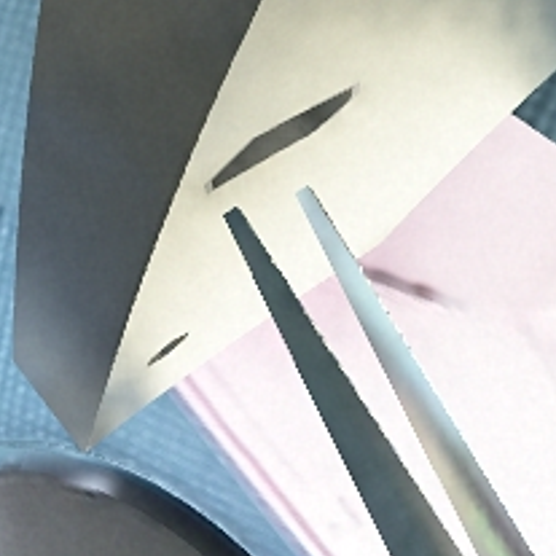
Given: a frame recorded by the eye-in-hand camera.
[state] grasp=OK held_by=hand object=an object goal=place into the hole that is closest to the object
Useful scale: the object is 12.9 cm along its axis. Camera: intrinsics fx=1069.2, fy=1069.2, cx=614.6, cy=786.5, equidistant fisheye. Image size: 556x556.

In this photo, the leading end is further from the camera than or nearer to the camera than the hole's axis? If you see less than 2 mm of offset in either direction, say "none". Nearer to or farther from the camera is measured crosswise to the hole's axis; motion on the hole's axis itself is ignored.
none
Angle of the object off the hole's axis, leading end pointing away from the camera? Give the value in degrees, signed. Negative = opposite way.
15
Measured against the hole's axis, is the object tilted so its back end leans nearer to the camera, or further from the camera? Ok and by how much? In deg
Nearer, 15°
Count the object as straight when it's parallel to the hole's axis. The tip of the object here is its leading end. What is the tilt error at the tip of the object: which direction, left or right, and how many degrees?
Right, 6°
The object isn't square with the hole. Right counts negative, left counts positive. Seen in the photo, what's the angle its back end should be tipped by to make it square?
-6°
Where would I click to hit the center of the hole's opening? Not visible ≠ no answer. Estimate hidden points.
[282, 136]
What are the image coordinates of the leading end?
[266, 199]
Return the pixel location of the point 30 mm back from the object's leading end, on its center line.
[419, 464]
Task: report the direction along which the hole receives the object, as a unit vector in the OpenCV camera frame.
[-0.55, -0.73, -0.41]
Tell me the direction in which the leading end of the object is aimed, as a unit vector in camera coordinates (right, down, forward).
[-0.49, -0.85, -0.17]
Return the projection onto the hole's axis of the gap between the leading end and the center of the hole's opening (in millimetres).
4.2 mm
